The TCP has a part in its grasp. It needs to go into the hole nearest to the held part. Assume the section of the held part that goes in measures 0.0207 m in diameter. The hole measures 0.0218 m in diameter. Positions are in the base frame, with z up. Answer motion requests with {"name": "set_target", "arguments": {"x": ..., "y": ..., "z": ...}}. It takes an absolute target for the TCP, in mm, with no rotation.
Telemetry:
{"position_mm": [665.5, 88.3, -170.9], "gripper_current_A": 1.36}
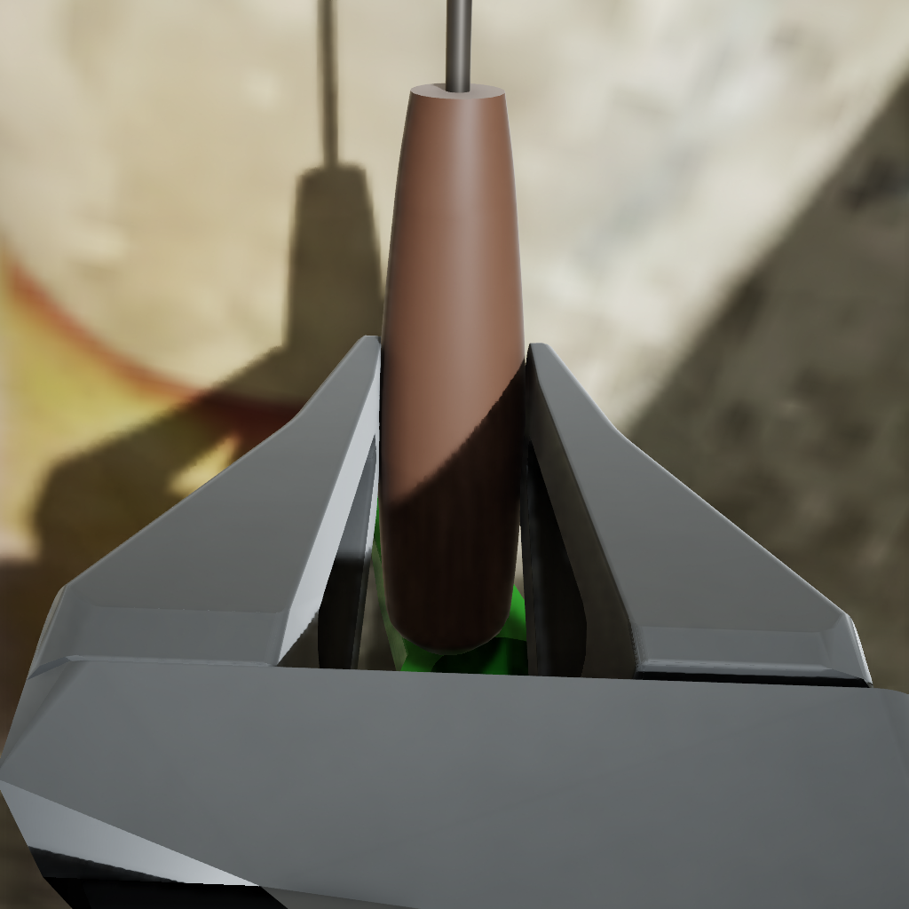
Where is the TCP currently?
[665.5, 88.3, -170.9]
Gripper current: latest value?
1.36 A
